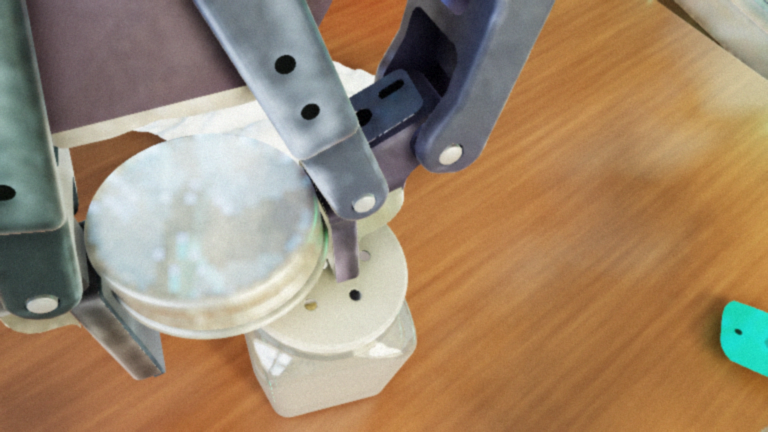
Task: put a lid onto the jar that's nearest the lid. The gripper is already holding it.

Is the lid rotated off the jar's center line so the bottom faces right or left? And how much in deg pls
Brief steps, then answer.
Bottom at (218, 241)
10 mm back along its center line: (206, 211)
If it were straight, that would be at (211, 219)
The difference has a component of 5.0 px left
At about 5.31 px/mm, that's 5.0 / 5.31 = 0.9 mm
Its top leans asin(0.9 / 10) = 5° that way, so its bottom points right
Final answer: Right, 5°
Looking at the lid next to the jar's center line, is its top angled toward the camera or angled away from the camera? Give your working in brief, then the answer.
Bottom at (218, 241)
10 mm back along its center line: (206, 211)
If it were straight, that would be at (211, 219)
The difference has a component of 9.4 px away from the camera
At about 4.44 px/mm, that's 9.4 / 4.44 = 2.1 mm
Its top leans asin(2.1 / 10) = 12° that way, so its bottom points toward the camera
Final answer: Away
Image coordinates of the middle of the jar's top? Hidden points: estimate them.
(320, 264)
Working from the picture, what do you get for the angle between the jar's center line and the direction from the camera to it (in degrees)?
23°
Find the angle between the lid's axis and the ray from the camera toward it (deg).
40°
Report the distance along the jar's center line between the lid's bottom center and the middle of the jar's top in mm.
13.1 mm
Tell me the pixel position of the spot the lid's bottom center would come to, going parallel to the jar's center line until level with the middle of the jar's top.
(226, 265)
